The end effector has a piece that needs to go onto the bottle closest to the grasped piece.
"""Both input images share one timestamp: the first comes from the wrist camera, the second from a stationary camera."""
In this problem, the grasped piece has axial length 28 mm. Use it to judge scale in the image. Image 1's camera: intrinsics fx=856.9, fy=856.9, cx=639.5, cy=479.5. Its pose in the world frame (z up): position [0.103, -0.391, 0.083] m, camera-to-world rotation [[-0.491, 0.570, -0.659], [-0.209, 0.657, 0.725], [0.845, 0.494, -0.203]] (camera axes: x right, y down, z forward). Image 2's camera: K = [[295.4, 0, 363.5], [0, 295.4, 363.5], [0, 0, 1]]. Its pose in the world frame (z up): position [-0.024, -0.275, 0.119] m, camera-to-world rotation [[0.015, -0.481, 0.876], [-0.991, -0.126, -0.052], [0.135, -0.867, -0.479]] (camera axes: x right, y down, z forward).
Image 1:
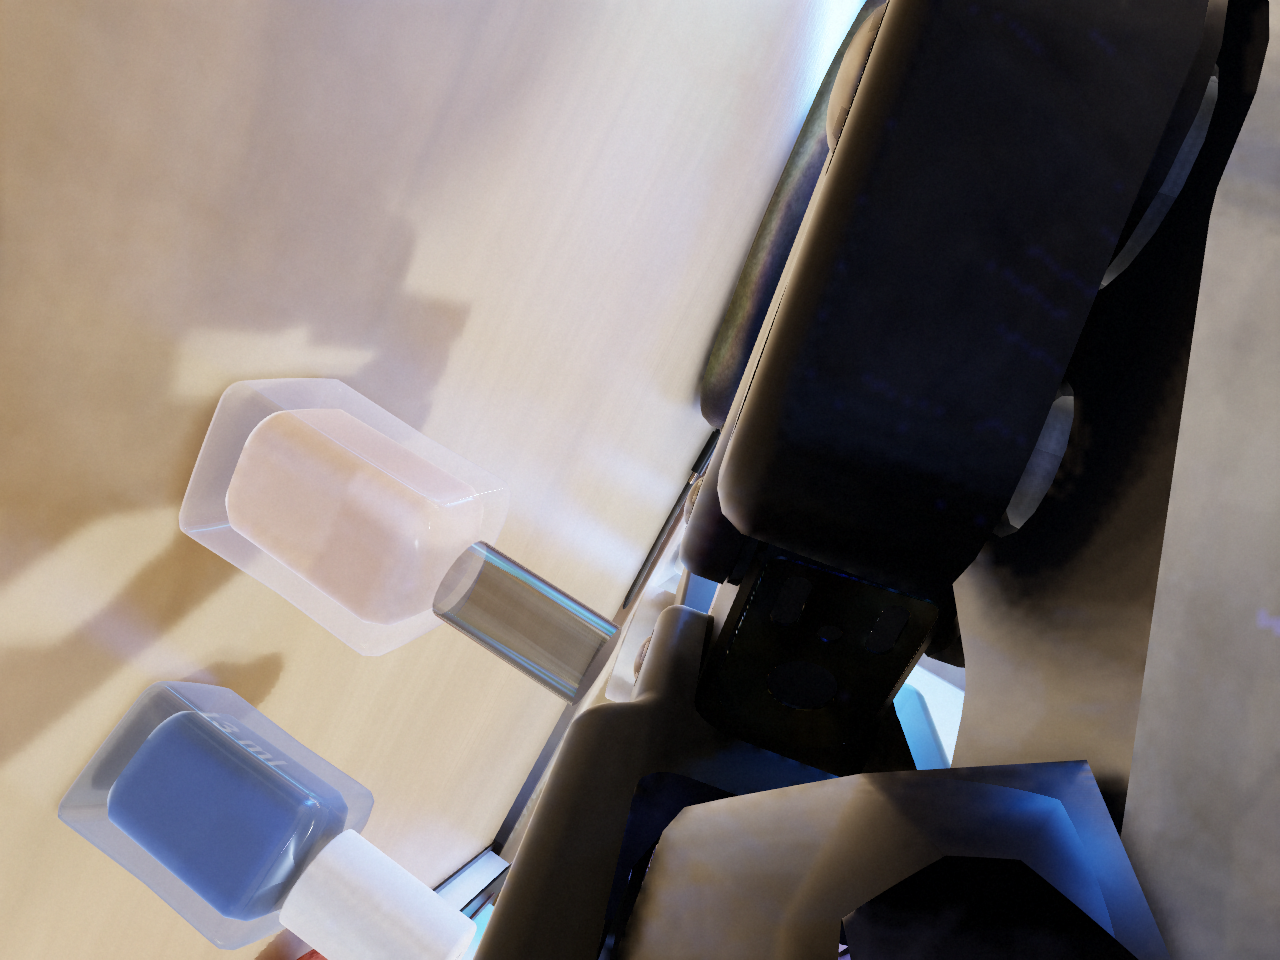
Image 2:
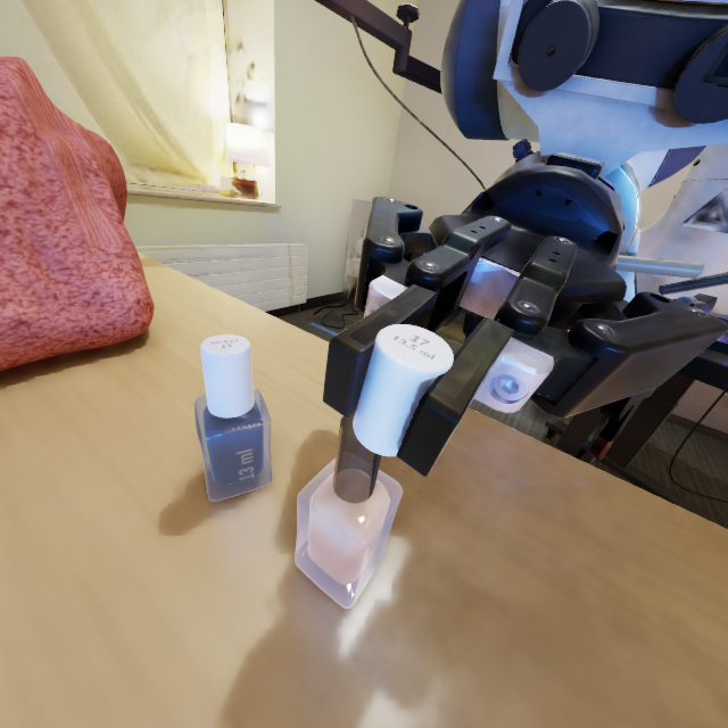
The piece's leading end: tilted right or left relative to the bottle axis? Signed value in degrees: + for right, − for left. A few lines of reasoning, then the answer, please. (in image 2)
Leading end at (384, 428)
20 mm back along its center line: (405, 371)
If it were straight, that would be at (399, 362)
The difference has a component of 7.3 px right
At about 4.44 px/mm, that's 7.3 / 4.44 = 1.6 mm
Its rear end leans asin(1.6 / 20) = 5° that way, so its leading end points left
Final answer: -5
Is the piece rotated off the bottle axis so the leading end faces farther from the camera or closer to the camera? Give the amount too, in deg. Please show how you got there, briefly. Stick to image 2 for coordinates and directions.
If it were straight, the piece would be seen about 50° from end-on
It's seen about 41° from end-on
Its rear end leans 50 - 41 = 9° closer to the camera, so its leading end points farther from the camera
Final answer: Farther, 9 deg
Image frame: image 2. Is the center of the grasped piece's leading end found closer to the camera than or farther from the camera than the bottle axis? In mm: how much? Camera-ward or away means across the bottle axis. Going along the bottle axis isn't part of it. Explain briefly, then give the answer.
Image 2: leading end at (384, 428), bottle at (364, 423)
Image 1: leading end at (627, 640), bottle at (597, 666)
Let g be the gap along the axis, d the offset away from image 2's camera, and s the offset to the right in image 2
s ≈ 5.6 mm
In image 2 it looks -0.2 mm out along the axis: 0.77 g + 0.64 d - 0.03 s = -0.2
In image 1 it looks 1.6 mm out along the axis: 0.99 g - 0.08 d - 0.1 s = 1.6
Solving: g = 2.0 mm, d = -2.4 mm
Final answer: Closer, 2.4 mm
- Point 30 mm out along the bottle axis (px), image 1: (779, 783)
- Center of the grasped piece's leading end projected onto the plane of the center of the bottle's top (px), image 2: (383, 434)
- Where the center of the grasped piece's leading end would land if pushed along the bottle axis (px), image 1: (615, 632)
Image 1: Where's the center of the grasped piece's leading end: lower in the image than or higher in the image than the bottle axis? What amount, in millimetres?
Higher, 5.5 mm
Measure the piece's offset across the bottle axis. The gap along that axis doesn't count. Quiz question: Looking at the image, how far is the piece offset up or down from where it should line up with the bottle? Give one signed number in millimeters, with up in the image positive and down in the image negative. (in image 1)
+5.5 mm
